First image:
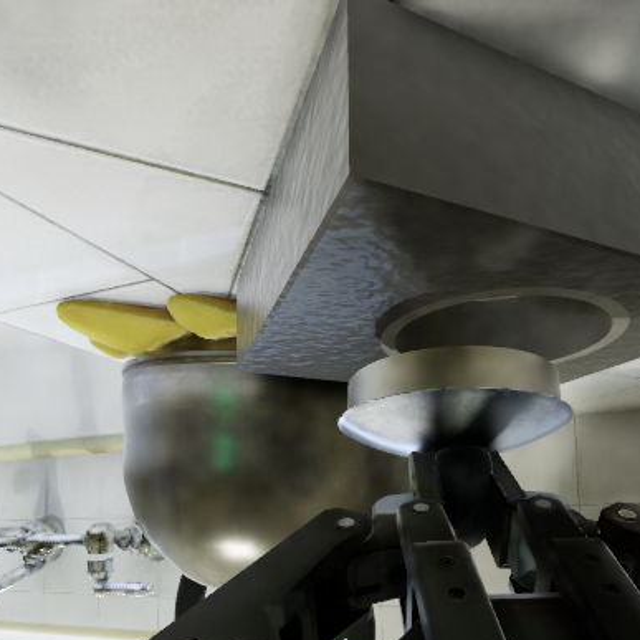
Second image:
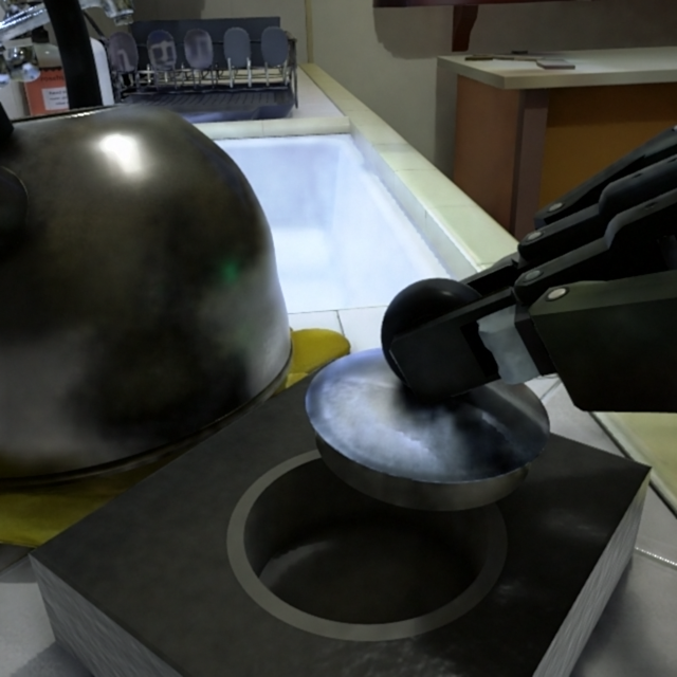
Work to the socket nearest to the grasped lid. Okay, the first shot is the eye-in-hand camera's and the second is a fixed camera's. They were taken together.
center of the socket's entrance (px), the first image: (498, 340)
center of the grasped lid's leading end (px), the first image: (450, 387)
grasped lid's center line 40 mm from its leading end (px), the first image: (454, 508)
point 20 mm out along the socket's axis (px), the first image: (500, 394)
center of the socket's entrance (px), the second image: (365, 524)
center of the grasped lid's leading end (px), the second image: (421, 437)
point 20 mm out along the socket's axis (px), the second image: (364, 472)
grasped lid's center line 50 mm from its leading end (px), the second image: (440, 293)
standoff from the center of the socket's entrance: 20.9 mm
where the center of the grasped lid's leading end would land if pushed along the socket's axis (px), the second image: (420, 489)
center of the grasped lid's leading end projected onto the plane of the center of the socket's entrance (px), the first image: (449, 326)
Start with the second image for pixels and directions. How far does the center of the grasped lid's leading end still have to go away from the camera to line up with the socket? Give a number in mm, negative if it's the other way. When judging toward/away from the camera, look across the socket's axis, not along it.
-17.3
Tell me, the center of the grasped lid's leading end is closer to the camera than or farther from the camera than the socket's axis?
farther
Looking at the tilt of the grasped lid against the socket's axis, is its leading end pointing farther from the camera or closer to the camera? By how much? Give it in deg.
0°
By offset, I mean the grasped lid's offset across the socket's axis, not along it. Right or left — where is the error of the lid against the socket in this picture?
Right
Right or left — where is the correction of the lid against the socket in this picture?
Left
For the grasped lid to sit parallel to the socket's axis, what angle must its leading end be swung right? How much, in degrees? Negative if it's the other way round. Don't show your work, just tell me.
5
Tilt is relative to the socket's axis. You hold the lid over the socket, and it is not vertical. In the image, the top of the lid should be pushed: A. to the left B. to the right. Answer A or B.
A
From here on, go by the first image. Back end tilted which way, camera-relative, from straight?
Toward the camera.
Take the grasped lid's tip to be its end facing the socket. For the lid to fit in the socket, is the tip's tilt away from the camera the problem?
Yes
